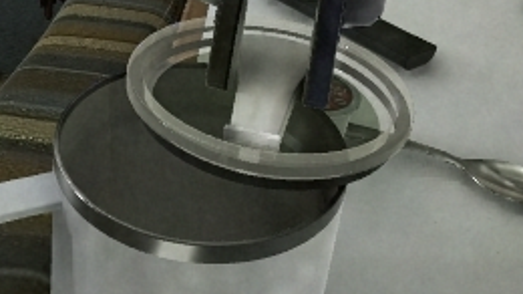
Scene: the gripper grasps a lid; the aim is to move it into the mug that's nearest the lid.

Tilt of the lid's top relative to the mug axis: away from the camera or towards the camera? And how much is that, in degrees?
1° away
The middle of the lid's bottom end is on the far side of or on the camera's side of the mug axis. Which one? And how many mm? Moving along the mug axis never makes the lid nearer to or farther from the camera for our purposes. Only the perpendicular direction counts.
17.5 mm to the far side
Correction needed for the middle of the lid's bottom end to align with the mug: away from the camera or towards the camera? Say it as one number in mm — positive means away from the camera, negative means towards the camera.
-17.5
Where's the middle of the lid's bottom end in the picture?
(264, 104)
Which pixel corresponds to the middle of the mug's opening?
(202, 134)
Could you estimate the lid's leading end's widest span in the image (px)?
264
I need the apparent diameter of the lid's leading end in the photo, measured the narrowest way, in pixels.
141
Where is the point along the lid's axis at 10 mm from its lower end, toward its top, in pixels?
(268, 77)
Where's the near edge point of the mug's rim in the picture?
(181, 238)
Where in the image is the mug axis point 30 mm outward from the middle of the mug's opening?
(212, 46)
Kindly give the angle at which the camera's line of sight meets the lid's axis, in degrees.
59
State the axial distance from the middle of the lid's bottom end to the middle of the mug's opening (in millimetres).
2.6
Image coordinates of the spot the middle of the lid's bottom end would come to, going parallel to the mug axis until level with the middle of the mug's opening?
(263, 111)
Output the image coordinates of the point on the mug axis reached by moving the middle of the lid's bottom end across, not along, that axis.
(203, 126)
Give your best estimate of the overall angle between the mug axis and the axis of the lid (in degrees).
1
